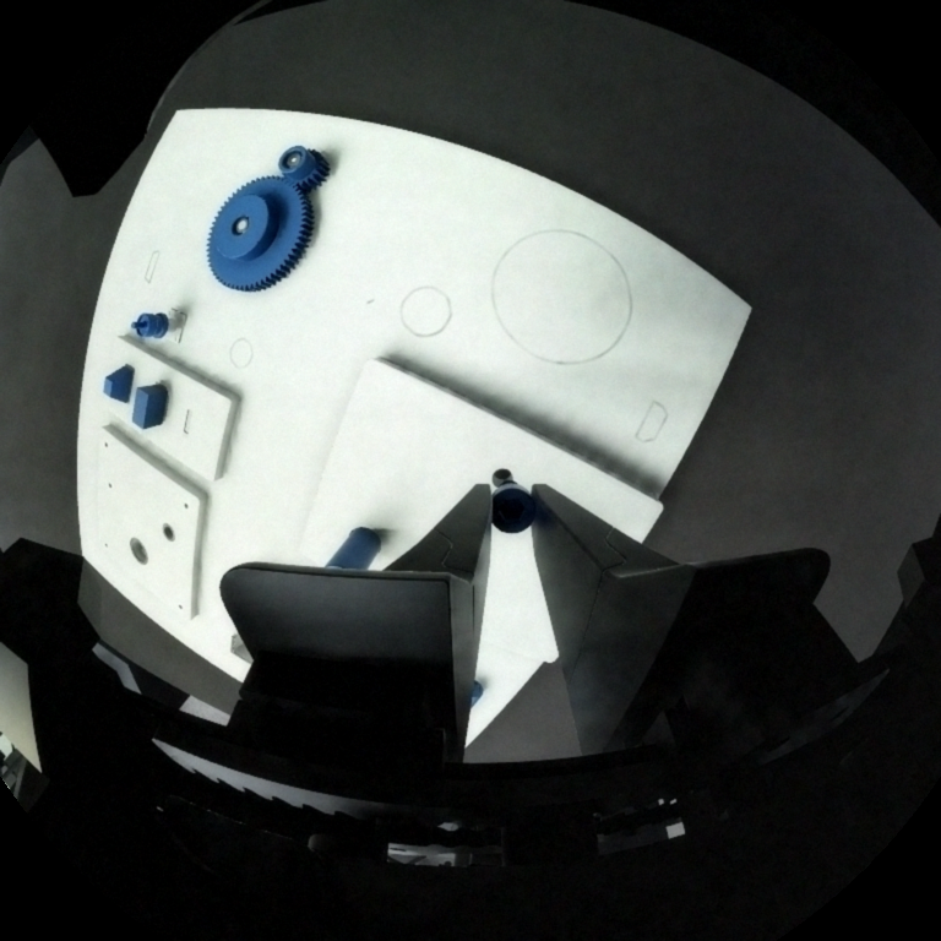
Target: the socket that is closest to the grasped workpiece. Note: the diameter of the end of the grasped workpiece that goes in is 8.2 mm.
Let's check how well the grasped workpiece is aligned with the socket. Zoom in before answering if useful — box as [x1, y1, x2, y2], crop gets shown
[440, 410, 590, 560]
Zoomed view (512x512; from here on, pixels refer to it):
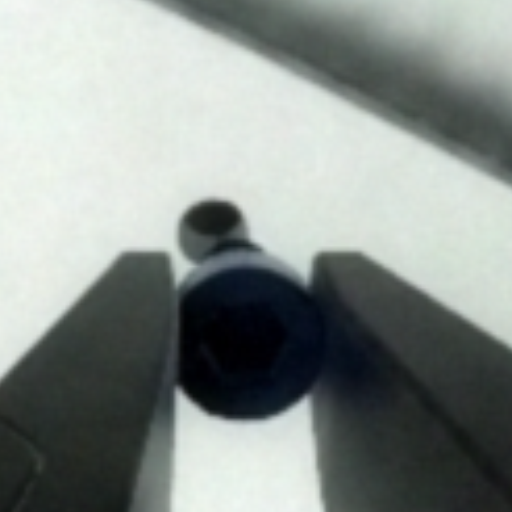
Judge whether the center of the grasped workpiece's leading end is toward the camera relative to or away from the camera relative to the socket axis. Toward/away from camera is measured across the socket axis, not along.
toward
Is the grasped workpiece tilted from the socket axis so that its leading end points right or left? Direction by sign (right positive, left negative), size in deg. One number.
-1
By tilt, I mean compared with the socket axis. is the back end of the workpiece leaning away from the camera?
no
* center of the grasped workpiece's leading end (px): (235, 278)
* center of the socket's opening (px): (213, 234)
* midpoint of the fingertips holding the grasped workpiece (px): (222, 310)
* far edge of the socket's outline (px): (215, 268)
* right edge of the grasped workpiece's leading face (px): (276, 275)
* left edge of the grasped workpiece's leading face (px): (194, 281)
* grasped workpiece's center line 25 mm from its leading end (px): (245, 336)
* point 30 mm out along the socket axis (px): (217, 318)
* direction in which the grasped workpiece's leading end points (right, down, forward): [0.07, -0.13, 0.99]
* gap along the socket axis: 34.2 mm
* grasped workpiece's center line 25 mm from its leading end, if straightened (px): (244, 377)
